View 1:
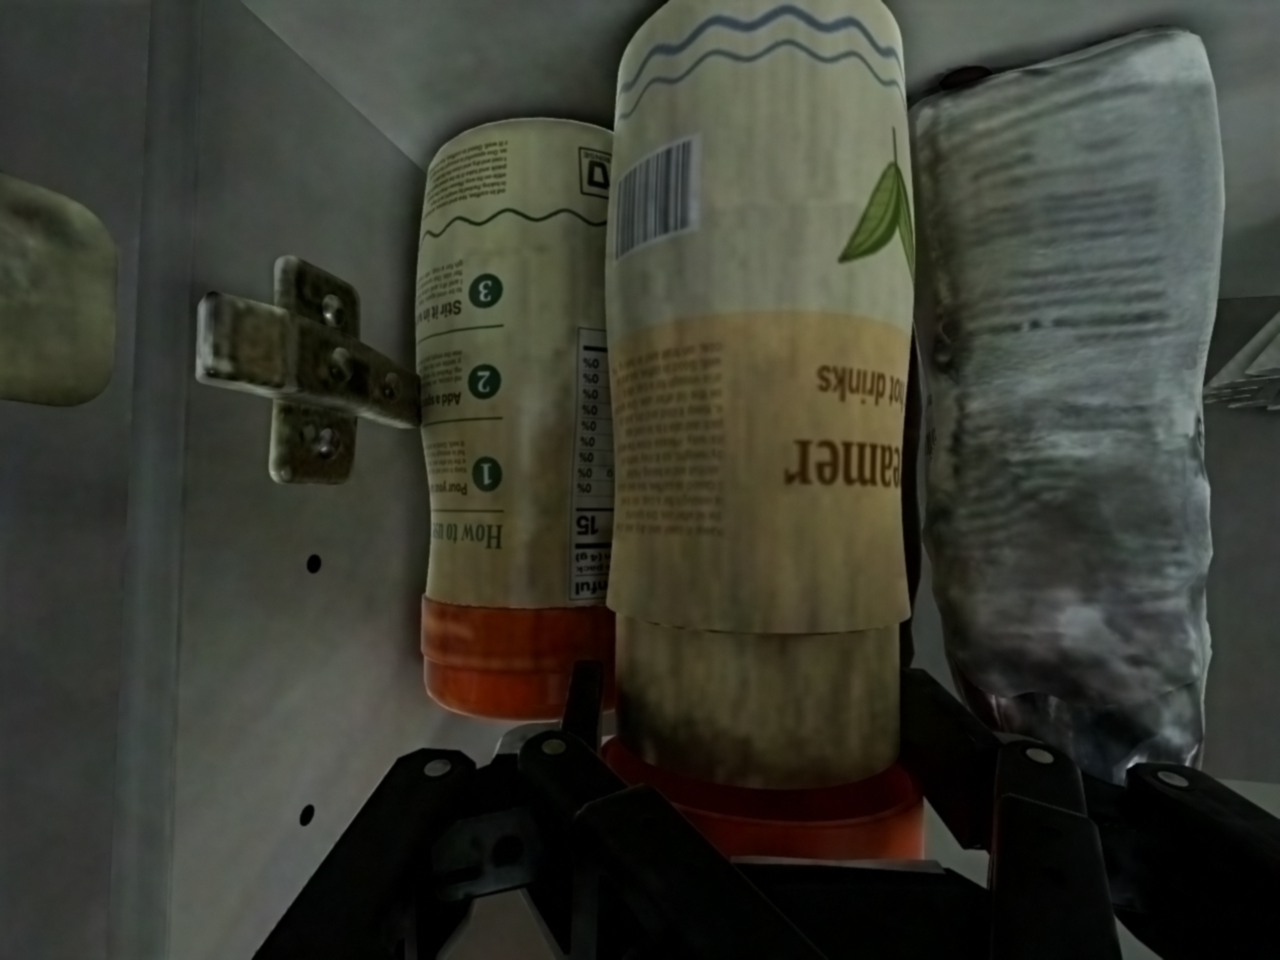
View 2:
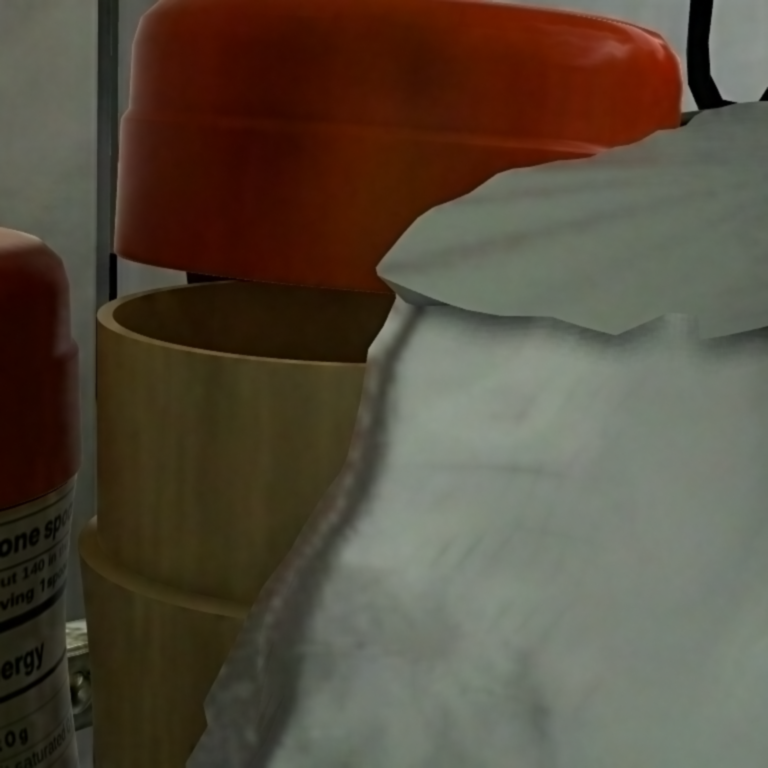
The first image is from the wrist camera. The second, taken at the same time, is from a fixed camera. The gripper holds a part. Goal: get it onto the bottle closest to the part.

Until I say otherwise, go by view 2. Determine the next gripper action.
Tilt the part's rear end 2.1° to the left and 4.5° nearer to the camera, pivoting on its leading end. Move the part 0.0042 m to the left and 0.0049 m nearer to the camera. Then guide it straight on.
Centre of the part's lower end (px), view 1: [753, 758]
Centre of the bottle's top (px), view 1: [753, 727]
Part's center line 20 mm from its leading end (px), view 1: [751, 847]
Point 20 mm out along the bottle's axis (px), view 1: [753, 809]
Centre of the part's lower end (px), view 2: [393, 273]
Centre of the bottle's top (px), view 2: [360, 316]
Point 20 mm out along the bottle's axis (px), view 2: [366, 164]
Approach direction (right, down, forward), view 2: [-0.04, 0.98, 0.20]
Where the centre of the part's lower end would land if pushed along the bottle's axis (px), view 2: [392, 311]
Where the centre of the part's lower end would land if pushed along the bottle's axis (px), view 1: [753, 736]
